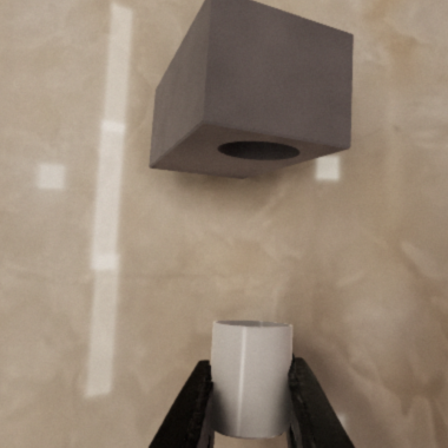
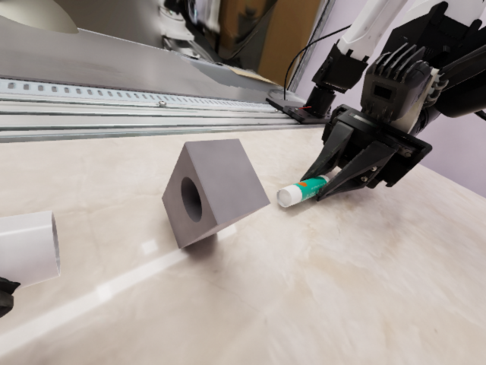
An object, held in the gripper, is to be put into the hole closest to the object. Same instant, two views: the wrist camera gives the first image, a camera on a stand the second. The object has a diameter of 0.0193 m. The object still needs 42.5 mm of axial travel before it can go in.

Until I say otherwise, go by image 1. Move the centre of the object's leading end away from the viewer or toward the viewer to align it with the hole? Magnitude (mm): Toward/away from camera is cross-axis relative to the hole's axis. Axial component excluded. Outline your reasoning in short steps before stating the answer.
Image 1: leading end at (252, 323), hole at (258, 151)
Image 2: leading end at (56, 242), hole at (190, 199)
Let g be the gap along the axis, d the offset away from image 1's camera, and s the offset to the right in image 1
s ≈ 0.7 mm
In image 1 it looks 41.8 mm out along the axis: 0.98 g + 0.22 d = 41.8
In image 2 it looks 1.6 mm across the axis (down is positive): 0.65 d + 0.76 s = 1.6
Solving: g = 42.3 mm, d = 1.6 mm
=> toward, 1.6 mm
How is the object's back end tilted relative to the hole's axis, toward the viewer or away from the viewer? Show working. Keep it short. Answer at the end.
If it were straight, the object would be seen about 103° from end-on
It's seen about 94° from end-on
Its back end leans 103 - 94 = 9° toward the viewer, so its leading end points away from the viewer
=> toward
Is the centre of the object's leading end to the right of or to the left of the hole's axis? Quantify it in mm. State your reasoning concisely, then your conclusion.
Leading end at (252, 323), hole at (258, 151)
Gap along the axis ≈ 42.5 mm
Pushed straight in, it lands at (261, 153)
Its miss has a component of 2.9 px to the right
Scale that way ≈ 3.92 px/mm
Offset = 2.9 / 3.92 = 0.7 mm
=> right, 0.7 mm
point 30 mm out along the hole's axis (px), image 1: (252, 271)
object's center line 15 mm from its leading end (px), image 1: (250, 391)
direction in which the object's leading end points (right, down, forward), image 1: [0.04, -0.96, 0.26]
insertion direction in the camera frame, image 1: [0.05, -0.99, 0.11]
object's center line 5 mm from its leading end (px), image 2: (30, 248)
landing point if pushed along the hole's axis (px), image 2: (190, 203)
